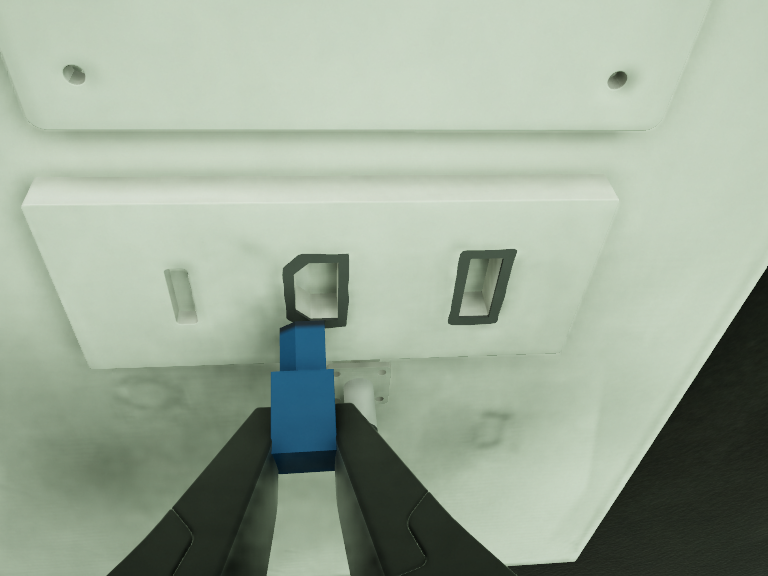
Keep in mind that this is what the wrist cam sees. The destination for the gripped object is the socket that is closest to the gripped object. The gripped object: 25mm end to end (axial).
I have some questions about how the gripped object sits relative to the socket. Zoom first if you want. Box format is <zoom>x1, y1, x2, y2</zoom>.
<zoom>120, 190, 420, 490</zoom>
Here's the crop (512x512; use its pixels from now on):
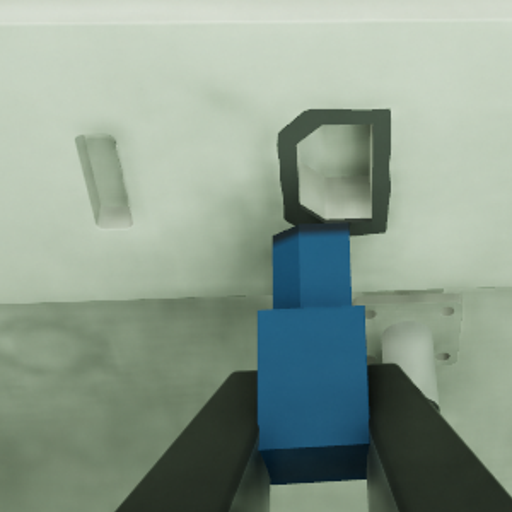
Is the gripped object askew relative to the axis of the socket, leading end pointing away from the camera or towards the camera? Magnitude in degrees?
towards, 19°
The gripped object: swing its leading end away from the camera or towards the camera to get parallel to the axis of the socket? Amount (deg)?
away, 19°
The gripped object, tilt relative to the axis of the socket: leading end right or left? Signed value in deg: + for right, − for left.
-1
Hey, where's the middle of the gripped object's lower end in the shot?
(312, 251)
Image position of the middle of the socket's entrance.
(335, 176)
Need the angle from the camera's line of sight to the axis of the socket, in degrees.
46°
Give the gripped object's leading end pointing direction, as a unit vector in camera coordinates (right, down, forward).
[-0.07, -0.90, 0.42]
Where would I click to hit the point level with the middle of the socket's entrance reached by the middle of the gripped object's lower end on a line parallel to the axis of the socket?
(312, 174)
